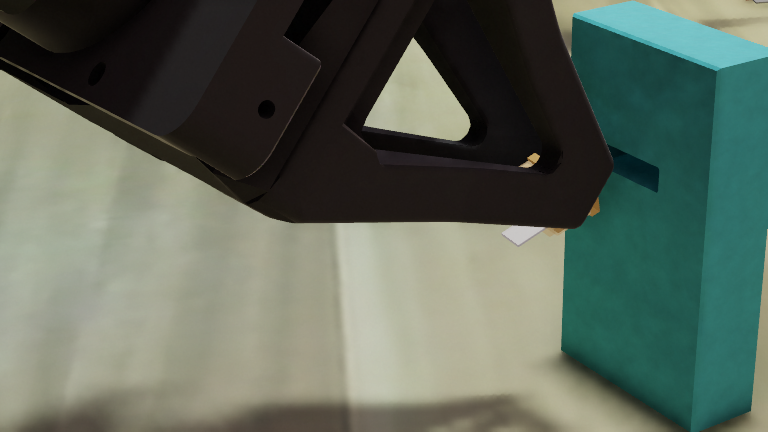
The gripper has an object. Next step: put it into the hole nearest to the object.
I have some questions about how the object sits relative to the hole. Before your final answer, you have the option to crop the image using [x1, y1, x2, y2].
[460, 40, 710, 290]
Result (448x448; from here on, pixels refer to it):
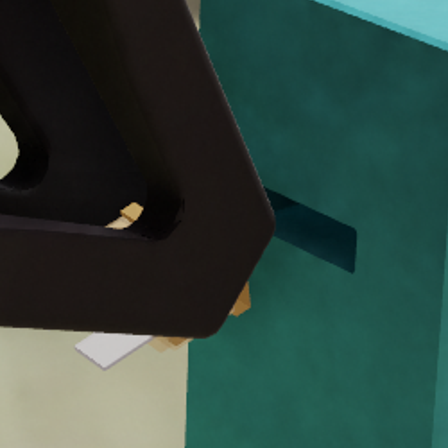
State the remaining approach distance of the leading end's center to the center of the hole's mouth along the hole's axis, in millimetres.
15 mm
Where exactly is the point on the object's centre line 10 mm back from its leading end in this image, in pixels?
(119, 300)
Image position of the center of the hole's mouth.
(296, 224)
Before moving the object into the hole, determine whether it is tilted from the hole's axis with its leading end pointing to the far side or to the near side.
near side
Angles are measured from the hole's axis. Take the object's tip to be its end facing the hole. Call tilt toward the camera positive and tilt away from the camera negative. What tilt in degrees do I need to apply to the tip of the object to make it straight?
-7°
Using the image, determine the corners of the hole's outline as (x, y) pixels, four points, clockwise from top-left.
(240, 176), (357, 229), (354, 274), (239, 219)
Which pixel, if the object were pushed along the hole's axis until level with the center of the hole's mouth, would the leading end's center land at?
(302, 222)
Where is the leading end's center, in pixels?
(191, 253)
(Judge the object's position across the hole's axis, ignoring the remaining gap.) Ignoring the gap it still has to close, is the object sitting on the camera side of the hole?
Yes
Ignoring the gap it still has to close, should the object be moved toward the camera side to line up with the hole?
No
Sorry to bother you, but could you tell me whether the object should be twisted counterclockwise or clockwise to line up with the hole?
Counterclockwise
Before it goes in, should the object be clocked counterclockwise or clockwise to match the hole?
counterclockwise
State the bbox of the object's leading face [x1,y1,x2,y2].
[132, 200, 252, 308]
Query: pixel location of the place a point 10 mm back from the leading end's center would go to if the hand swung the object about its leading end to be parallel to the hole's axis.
(115, 274)
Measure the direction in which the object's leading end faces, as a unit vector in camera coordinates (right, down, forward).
[0.79, -0.50, 0.36]
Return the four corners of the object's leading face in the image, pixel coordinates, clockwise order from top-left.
(132, 200), (248, 276), (252, 308), (136, 231)
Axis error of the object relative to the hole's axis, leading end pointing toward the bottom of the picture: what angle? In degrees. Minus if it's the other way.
-16
